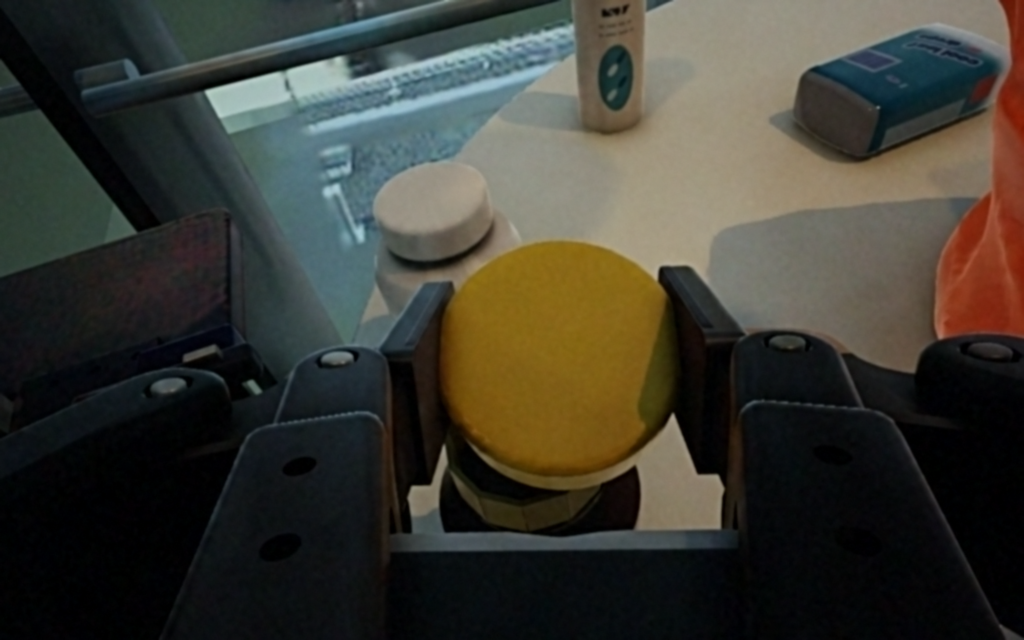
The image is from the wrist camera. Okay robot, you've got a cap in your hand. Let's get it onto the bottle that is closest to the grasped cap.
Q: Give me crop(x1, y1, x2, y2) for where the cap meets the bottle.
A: crop(410, 250, 800, 640)
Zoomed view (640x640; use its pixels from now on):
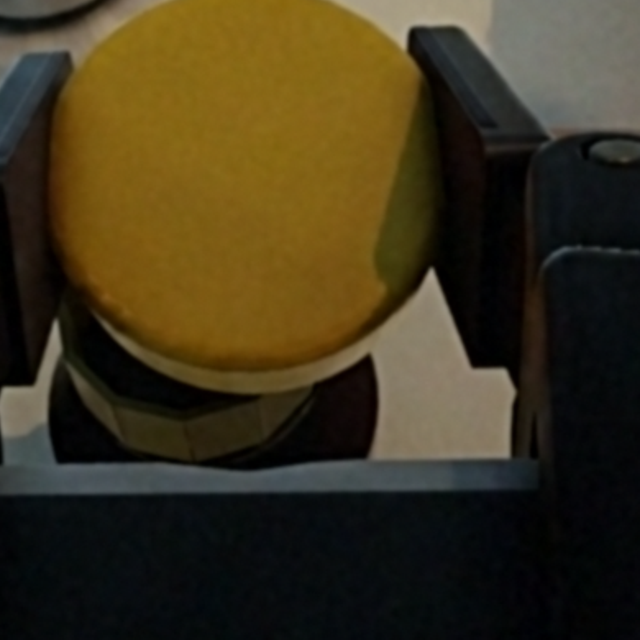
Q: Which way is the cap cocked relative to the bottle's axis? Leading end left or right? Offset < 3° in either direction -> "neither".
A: neither
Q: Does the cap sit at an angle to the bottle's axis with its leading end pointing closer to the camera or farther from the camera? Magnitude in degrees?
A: 18° farther
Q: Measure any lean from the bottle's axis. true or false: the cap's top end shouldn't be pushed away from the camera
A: false
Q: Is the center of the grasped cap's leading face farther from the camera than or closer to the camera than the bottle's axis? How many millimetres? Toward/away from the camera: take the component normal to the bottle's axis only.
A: 4.4 mm closer
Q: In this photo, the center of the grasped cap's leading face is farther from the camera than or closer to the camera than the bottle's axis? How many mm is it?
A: 4.4 mm closer
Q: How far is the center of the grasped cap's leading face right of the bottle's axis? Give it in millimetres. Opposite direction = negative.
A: 9.4
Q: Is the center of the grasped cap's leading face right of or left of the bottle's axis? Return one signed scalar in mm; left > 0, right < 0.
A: -9.4
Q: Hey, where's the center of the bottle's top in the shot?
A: (184, 291)
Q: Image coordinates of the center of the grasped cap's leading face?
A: (245, 208)
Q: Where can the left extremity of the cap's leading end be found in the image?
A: (67, 243)
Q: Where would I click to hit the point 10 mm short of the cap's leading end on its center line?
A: (243, 177)
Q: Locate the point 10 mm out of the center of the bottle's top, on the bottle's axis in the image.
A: (174, 249)
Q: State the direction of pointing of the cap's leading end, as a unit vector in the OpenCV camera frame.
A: [0.09, 0.41, 0.91]
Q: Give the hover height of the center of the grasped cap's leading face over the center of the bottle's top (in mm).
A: 21.6
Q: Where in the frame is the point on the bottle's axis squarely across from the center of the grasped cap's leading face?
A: (160, 194)
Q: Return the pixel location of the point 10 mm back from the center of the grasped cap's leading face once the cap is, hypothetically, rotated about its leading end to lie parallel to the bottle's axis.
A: (237, 153)
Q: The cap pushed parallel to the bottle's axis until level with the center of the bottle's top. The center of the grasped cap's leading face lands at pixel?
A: (259, 306)
